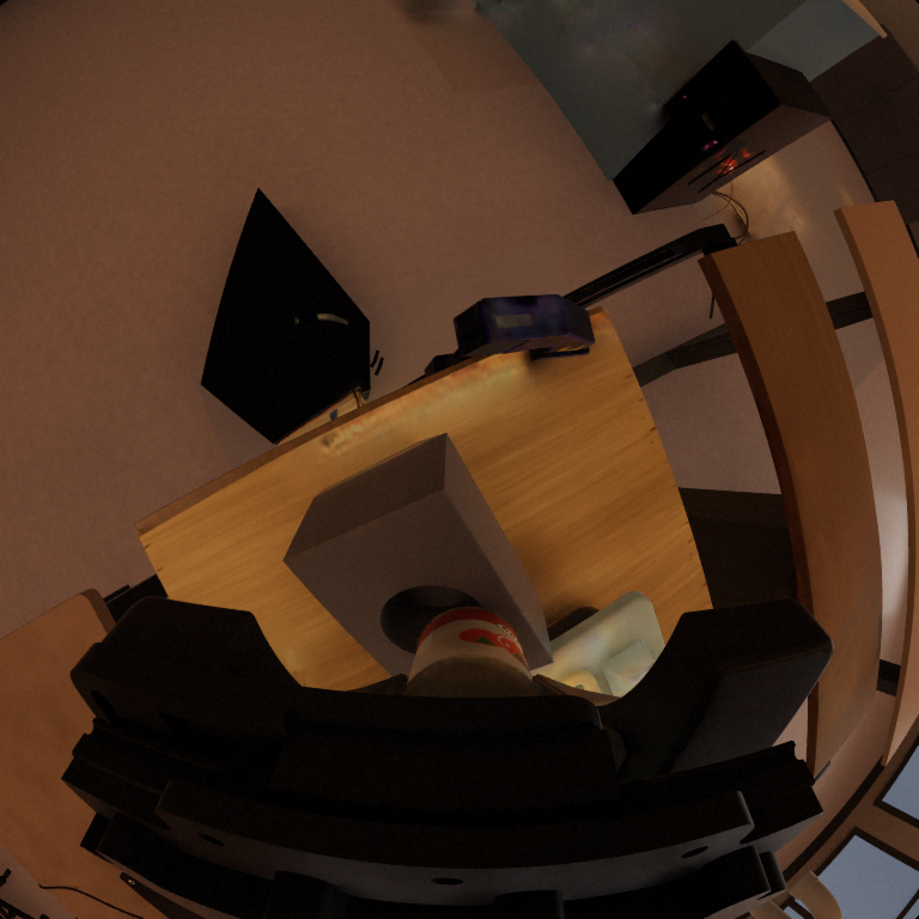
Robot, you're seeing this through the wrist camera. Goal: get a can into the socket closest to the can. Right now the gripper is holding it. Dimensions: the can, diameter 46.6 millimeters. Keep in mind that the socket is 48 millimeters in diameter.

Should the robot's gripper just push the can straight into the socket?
Not yet. Swing the can's tail end 30 degrees away from the viewer, pivoting on its leading end. Move the can 15.5 mm to the left and 5.8 mm toward the viewer. Then push it straight in.
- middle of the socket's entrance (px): (433, 624)
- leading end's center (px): (468, 656)
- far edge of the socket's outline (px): (434, 657)
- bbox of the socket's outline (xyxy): [380, 585, 487, 656]
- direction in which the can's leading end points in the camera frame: [0.01, 0.06, 1.00]
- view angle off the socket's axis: 48 degrees
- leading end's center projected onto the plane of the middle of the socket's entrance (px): (468, 633)
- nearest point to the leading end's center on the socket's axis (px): (432, 648)
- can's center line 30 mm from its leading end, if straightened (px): (470, 714)
